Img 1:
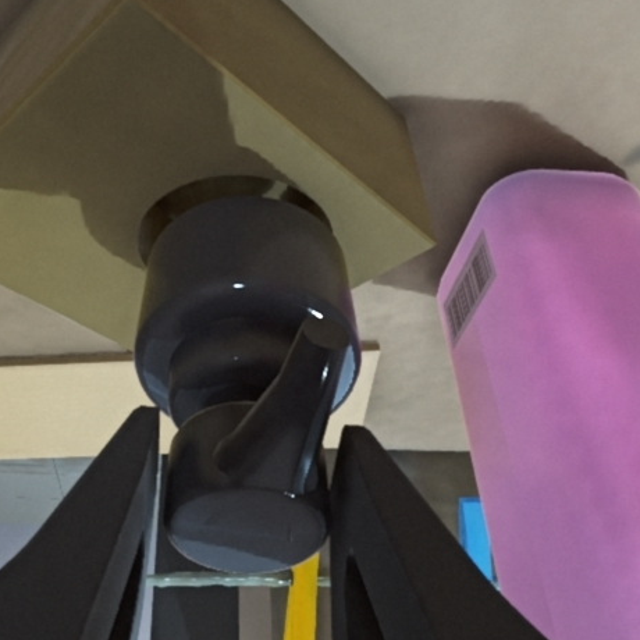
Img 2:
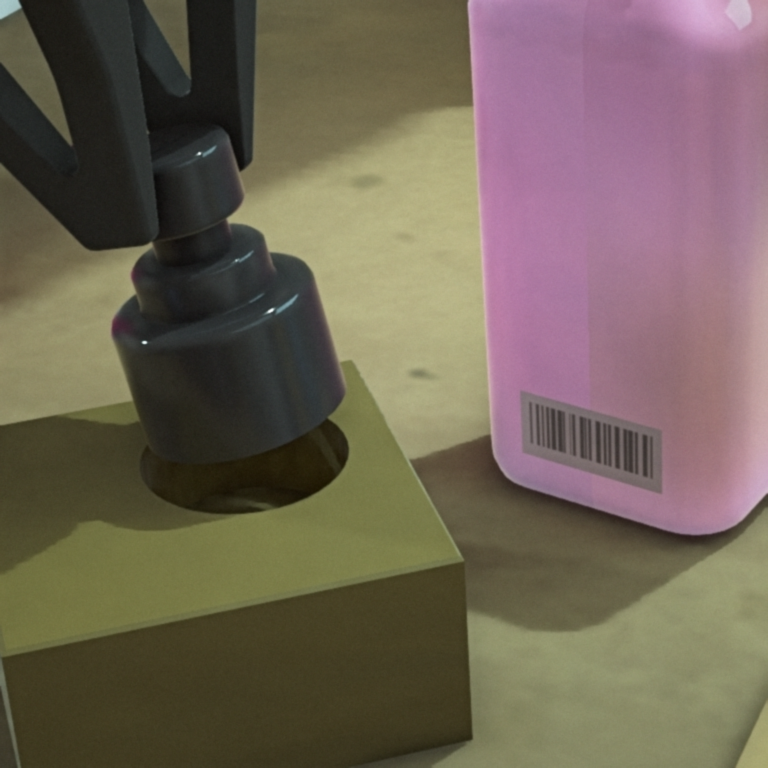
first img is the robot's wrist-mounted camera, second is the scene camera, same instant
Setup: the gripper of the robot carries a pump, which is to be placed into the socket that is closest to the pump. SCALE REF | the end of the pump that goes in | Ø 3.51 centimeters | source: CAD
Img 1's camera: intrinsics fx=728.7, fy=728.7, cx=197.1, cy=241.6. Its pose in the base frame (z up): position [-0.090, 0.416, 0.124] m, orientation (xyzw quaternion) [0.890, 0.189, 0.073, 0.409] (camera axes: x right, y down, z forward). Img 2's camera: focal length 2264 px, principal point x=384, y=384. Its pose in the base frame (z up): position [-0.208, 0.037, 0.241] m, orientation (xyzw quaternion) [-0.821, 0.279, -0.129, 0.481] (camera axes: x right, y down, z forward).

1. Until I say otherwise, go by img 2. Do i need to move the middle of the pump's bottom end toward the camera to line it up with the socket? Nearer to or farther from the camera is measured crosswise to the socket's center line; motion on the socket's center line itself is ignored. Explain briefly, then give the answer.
Img 2: leading end at x=246, y=411, socket at x=244, y=456
Img 1: leading end at x=246, y=279, socket at x=234, y=245
Let g be the gap along the axis, d the offset away from img 2's camera, and s the offset to the right in img 2
s ≈ 1.1 mm
In img 2 it looks 7.5 mm out along the axis: 0.85 g + 0.53 d = 7.5
In img 1 it looks 5.9 mm out along the axis: 0.76 g - 0.37 d + 0.54 s = 5.9
Solving: g = 7.8 mm, d = 1.7 mm
Answer: yes
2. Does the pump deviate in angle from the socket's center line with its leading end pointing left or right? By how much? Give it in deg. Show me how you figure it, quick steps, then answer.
Leading end at x=246, y=411
30 mm back along its center line: x=196, y=252
If it were straight, that would be at x=230, y=254
The difference has a component of 33.8 px left
At about 6.1 px/mm, that's 33.8 / 6.1 = 5.5 mm
Its back end leans asin(5.5 / 30) = 11° that way, so its leading end points right
Answer: 11° right
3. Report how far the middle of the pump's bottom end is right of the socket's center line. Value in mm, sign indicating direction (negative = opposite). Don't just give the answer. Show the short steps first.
Leading end at x=246, y=411, socket at x=244, y=456
Gap along the axis ≈ 7.8 mm
Pushed straight in, it lands at x=250, y=450
Its miss has a component of 6.6 px right
Scale that way ≈ 5.84 px/mm
Offset = 6.6 / 5.84 = 1.1 mm
Answer: 1.1
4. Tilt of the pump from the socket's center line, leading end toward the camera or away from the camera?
toward
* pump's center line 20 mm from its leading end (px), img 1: x=246, y=361
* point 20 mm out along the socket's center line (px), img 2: x=233, y=354
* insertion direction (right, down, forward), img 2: [0.06, 0.86, 0.50]
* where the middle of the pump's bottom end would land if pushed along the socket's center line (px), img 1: x=245, y=245
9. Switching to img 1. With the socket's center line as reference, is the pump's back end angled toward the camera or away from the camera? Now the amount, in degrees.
12° toward
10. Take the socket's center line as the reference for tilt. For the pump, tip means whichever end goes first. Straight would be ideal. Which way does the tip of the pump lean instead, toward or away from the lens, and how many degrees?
Away from the lens, 12°
